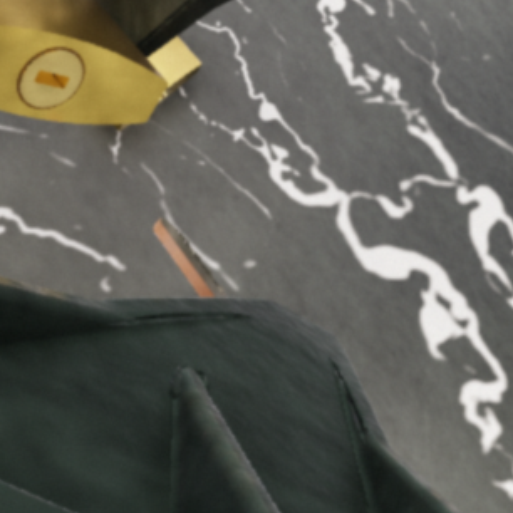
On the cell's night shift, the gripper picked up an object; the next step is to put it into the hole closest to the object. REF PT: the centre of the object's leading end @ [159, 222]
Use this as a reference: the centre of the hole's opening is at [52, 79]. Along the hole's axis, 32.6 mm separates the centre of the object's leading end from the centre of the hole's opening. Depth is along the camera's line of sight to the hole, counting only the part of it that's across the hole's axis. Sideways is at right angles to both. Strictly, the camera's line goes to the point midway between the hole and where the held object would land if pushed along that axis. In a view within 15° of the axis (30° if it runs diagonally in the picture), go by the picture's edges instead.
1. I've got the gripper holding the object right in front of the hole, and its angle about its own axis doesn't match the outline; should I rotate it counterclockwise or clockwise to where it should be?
Rotate it 11° counterclockwise.
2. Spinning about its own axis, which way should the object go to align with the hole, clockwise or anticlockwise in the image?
It should go anticlockwise.
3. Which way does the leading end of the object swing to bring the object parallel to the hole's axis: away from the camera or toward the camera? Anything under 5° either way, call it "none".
none
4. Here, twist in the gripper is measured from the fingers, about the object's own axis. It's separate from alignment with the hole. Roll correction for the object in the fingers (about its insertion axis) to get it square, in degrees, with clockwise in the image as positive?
-10°
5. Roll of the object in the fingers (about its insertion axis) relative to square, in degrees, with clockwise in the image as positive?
10°
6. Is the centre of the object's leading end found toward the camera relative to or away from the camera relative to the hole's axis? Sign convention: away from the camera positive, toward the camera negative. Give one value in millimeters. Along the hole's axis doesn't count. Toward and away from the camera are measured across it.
4
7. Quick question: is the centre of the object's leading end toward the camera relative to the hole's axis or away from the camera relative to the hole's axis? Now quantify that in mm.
4 mm away
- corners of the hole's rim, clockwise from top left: [39, 70], [70, 77], [64, 88], [32, 82]
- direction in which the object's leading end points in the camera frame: [-0.49, -0.62, 0.61]
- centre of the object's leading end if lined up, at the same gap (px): [148, 207]
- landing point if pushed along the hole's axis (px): [63, 95]
